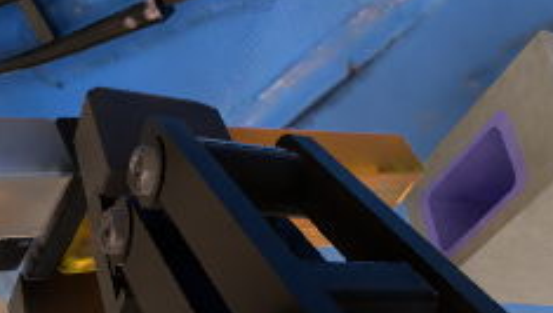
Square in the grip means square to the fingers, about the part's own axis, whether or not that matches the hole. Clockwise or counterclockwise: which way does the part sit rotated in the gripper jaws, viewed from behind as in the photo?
Clockwise

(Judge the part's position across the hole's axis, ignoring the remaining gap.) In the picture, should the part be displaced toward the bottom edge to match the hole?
No

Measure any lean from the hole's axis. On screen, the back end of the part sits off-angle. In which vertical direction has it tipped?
Down

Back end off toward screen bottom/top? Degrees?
Toward screen bottom, 7°

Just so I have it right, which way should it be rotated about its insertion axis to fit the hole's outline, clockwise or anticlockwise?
Clockwise

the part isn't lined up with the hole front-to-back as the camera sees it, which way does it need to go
forward, toward the camera

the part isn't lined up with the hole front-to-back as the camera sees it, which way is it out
back, away from the camera

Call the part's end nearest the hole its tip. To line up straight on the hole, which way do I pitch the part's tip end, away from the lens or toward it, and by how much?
Toward the lens, 17°

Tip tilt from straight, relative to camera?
17° away from the camera.
